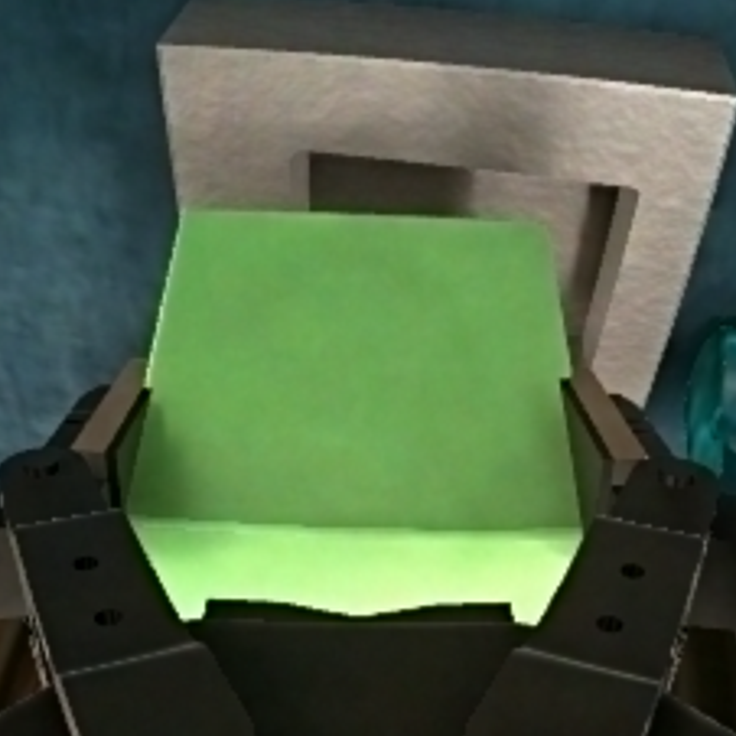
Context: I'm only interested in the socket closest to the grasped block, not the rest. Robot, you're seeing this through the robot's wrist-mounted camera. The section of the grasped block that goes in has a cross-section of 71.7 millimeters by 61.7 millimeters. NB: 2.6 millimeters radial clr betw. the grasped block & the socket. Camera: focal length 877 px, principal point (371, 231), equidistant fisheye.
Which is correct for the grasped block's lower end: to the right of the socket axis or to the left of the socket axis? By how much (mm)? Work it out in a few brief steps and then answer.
Leading end at (360, 312), socket at (452, 284)
Gap along the axis ≈ 19.9 mm
Pushed straight in, it lands at (373, 253)
Its miss has a component of 82.7 px to the left
Scale that way ≈ 4.29 px/mm
Offset = 82.7 / 4.29 = 19.3 mm
Answer: Left, 19.3 mm

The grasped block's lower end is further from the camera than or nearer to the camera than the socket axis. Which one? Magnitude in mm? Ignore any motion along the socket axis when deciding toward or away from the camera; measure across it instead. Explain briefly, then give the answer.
Leading end at (360, 312), socket at (452, 284)
Gap along the axis ≈ 19.9 mm
Pushed straight in, it lands at (373, 253)
Its miss has a component of 18.0 px nearer to the camera
Scale that way ≈ 3.22 px/mm
Offset = 18.0 / 3.22 = 5.6 mm
Answer: Nearer, 5.6 mm

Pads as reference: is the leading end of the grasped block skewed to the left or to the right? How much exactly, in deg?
Right, 2 degrees

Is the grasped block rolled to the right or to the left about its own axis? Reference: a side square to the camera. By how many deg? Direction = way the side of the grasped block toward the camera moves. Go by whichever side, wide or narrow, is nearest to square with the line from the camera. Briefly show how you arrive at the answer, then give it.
Across its leading end, its midline runs from (198, 304) to (524, 319)
Square to the camera, that would run from (197, 300) to (523, 323)
So it's rolled about 2° to the left
Answer: Left, 2 degrees

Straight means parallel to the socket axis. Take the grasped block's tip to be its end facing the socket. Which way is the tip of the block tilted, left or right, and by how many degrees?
Left, 6 degrees

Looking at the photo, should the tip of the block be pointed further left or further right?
It should be pointed further right.

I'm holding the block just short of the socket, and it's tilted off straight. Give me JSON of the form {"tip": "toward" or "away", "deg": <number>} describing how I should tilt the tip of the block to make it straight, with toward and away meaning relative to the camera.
{"tip": "away", "deg": 5}

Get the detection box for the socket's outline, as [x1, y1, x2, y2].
[285, 149, 641, 391]

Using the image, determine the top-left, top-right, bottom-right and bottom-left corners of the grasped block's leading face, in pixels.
(179, 201), (547, 218), (505, 398), (214, 384)

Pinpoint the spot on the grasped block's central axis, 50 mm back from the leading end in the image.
(346, 523)

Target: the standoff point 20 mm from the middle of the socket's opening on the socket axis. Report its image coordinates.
(445, 345)

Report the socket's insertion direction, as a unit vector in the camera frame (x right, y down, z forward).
[0.14, -0.62, 0.77]

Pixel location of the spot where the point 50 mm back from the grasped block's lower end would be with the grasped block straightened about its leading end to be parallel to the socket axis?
(318, 507)
